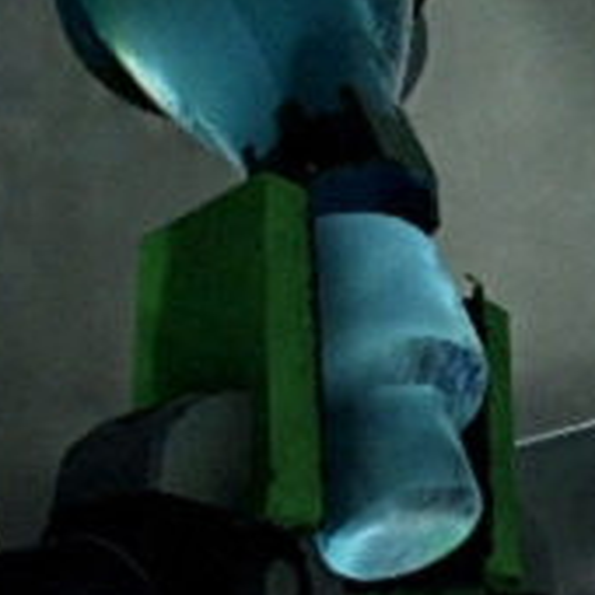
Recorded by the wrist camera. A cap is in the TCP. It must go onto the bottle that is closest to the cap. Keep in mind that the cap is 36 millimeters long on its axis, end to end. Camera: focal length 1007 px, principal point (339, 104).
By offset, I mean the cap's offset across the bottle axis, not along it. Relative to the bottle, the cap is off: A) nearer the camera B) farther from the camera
A
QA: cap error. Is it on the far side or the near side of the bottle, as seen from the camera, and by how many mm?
Near side, 7 mm
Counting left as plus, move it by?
-8 mm
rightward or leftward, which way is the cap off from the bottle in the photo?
leftward
